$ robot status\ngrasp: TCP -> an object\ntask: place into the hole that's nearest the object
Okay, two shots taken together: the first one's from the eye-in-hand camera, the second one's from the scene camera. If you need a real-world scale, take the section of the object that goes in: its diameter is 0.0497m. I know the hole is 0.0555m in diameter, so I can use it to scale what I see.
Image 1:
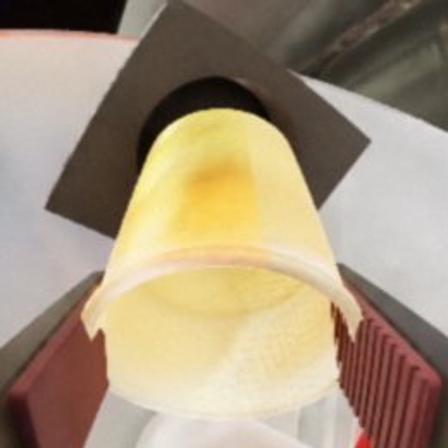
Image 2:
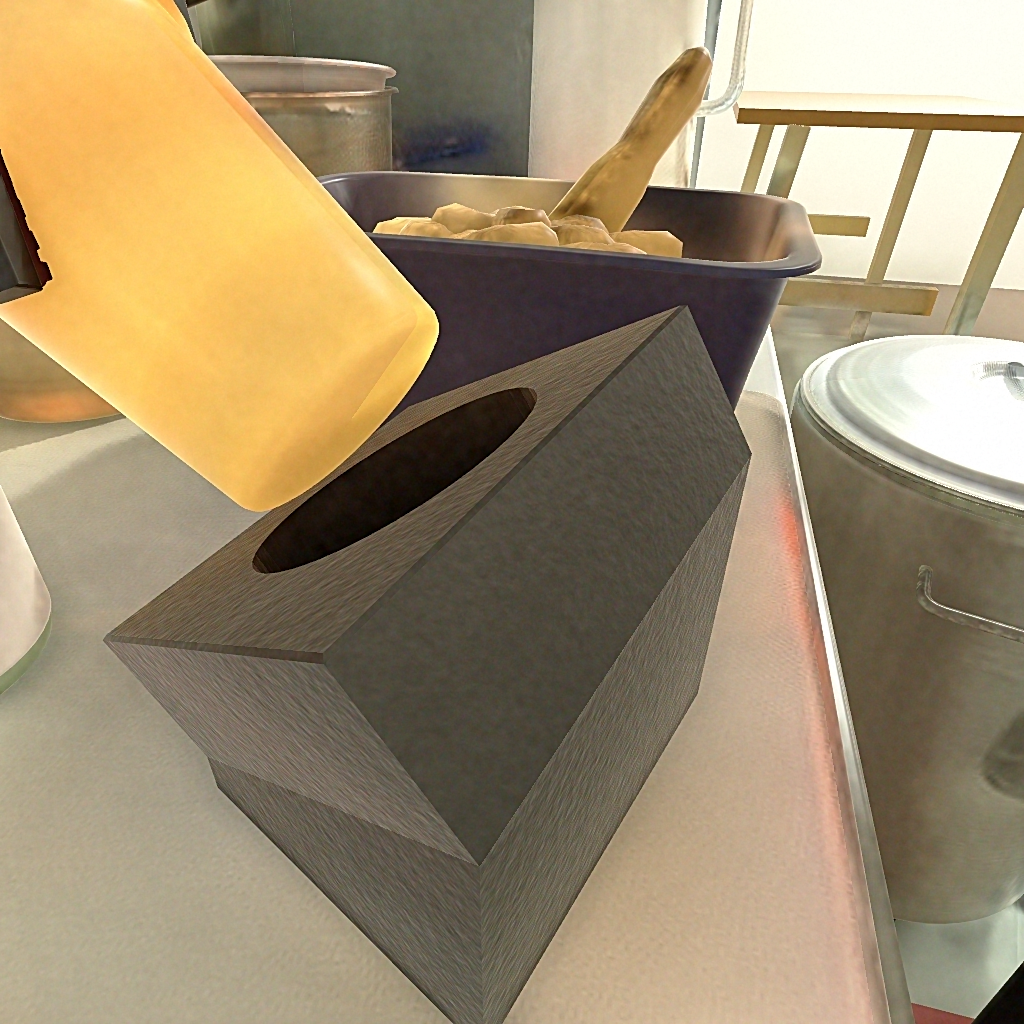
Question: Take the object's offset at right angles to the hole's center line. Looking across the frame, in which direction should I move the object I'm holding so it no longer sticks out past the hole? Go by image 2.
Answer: To the right.

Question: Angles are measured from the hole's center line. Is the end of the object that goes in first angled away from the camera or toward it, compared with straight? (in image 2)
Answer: toward

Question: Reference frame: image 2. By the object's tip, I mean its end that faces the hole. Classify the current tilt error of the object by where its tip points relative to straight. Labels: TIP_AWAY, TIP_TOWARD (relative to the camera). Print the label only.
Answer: TIP_TOWARD

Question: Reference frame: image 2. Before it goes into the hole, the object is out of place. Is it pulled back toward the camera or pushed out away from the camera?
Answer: Pushed out

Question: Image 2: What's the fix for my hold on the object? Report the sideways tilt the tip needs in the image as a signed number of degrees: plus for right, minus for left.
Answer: -14°
